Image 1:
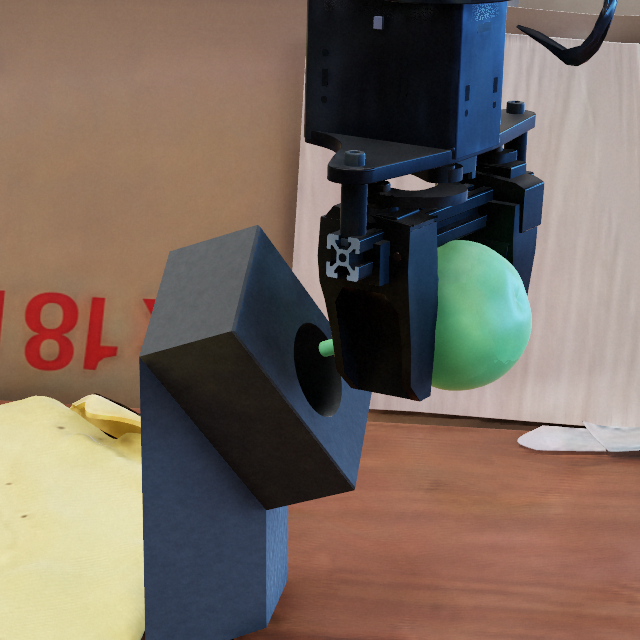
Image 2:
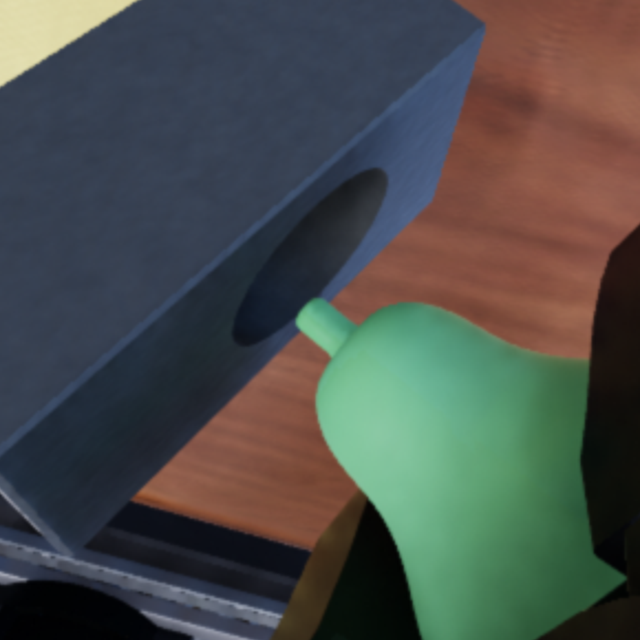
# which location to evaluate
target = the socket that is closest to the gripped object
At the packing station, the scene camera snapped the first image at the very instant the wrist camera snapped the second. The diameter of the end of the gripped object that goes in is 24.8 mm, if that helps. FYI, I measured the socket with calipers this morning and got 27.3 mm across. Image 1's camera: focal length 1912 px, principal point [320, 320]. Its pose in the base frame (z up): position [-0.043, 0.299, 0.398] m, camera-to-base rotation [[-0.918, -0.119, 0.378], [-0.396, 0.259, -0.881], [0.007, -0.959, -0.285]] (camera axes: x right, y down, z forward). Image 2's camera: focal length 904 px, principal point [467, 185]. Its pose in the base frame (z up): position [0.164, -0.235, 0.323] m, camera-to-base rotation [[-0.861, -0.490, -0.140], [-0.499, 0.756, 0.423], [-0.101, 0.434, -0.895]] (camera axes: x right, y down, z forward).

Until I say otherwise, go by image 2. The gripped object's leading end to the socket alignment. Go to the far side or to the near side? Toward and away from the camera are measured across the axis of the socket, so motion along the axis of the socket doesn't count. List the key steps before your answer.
Image 2: leading end at [305, 308], socket at [314, 258]
Image 1: leading end at [321, 349], socket at [318, 369]
Let g be the gap along the axis, d the offset away from image 2's camera, and s the offset downward in image 2
s ≈ 5.2 mm
In image 2 it looks 3.0 mm out along the axis: 0.96 g + 0.28 d - 0.01 s = 3.0
In image 1 it looks -5.2 mm across the axis (down is positive): 0.89 d - 0.45 s = -5.2
Solving: g = 4.1 mm, d = -3.2 mm
Answer: far side
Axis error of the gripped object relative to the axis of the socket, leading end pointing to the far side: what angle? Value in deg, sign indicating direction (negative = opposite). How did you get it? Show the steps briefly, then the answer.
If it were straight, the gripped object would be seen about 76° from end-on
It's seen about 76° from end-on
Its rear end leans 76 - 76 = 0°
Answer: 0
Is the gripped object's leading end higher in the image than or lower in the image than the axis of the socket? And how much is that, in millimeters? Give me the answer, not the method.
lower, 5.2 mm
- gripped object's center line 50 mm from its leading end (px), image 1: [483, 308]
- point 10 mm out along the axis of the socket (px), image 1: [349, 361]
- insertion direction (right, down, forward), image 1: [-0.87, 0.24, 0.44]
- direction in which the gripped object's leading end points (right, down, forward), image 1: [-0.87, 0.23, 0.44]
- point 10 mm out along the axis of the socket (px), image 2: [376, 309]
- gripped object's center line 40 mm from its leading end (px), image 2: [581, 539]
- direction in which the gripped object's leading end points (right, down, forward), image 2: [-0.78, -0.60, 0.19]
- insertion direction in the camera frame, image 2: [-0.78, -0.60, 0.20]
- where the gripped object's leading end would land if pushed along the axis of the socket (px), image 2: [279, 286]
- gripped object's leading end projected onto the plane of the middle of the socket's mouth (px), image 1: [308, 353]
